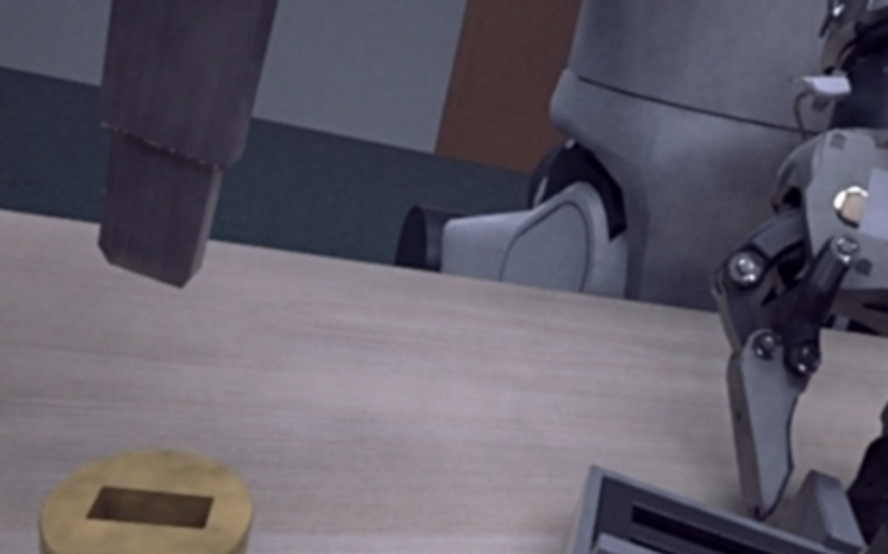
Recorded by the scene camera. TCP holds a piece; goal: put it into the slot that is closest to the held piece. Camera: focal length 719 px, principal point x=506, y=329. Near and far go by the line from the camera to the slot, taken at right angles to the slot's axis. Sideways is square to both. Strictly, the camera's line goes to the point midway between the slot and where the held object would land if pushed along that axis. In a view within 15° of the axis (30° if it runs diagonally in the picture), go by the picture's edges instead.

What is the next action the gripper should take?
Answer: Swing the piece's rear end 5 degrees left and 9 degrees to the far side, pivoting on its bottom. Roll it 8 degrees counterclockwise, as seen from its rear end. Move the piece 2.6 mm right and 2.4 mm to the near side. Then guide it straight in.
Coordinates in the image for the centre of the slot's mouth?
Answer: x=152, y=507
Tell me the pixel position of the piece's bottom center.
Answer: x=147, y=275
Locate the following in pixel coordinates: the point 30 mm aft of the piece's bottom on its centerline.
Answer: x=187, y=56
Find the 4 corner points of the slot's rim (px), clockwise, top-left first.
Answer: x=102, y=485, x=215, y=496, x=204, y=529, x=84, y=519
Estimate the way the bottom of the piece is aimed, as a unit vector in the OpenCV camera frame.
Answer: [-0.39, 0.79, 0.48]
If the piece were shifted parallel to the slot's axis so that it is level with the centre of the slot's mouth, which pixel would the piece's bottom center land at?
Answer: x=134, y=498
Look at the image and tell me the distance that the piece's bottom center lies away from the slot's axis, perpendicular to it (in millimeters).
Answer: 3.5 mm
